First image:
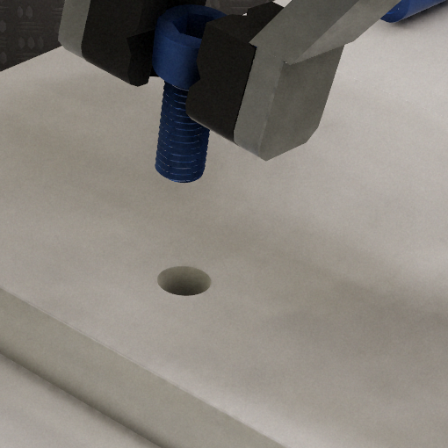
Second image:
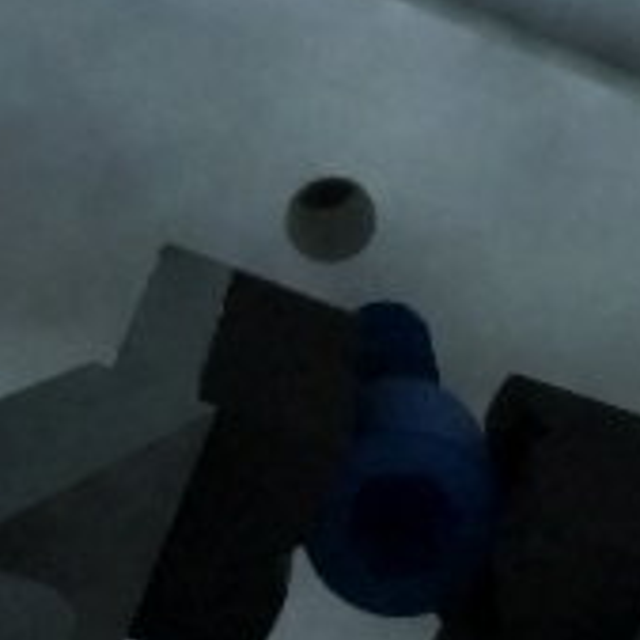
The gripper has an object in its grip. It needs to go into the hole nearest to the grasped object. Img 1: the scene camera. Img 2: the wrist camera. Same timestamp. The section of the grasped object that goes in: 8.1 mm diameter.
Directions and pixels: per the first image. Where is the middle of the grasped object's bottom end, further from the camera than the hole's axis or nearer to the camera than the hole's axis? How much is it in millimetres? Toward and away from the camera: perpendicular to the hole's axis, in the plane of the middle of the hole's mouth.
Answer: 3.7 mm further
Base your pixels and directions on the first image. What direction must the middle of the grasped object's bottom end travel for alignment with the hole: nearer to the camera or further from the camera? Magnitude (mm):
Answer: 3.7 mm nearer
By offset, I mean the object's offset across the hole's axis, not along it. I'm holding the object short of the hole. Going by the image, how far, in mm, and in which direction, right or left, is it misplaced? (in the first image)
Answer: 1.9 mm, left
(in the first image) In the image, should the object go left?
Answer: No
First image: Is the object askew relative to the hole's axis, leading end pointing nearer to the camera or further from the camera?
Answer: further
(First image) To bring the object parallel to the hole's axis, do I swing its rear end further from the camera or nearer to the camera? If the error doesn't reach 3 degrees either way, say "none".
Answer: further
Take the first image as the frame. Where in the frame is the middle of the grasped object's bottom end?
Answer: [179, 169]
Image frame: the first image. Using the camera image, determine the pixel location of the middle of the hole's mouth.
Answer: [184, 280]
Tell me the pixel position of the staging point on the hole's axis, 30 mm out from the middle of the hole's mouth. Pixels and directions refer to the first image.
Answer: [194, 122]
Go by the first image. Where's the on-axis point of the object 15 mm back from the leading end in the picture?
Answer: [189, 93]
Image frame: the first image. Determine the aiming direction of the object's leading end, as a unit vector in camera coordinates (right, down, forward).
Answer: [-0.13, 0.76, 0.63]
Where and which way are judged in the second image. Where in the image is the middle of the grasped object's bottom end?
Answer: [383, 344]
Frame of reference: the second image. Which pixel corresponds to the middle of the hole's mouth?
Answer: [331, 221]
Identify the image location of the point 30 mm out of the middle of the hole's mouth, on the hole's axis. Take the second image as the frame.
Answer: [364, 380]
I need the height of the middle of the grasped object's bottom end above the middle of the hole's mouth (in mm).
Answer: 19.2
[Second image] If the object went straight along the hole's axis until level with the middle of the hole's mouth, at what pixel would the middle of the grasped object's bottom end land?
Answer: [359, 248]
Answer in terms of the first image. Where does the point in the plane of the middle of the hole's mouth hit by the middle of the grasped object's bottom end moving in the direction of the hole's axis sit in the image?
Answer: [173, 267]
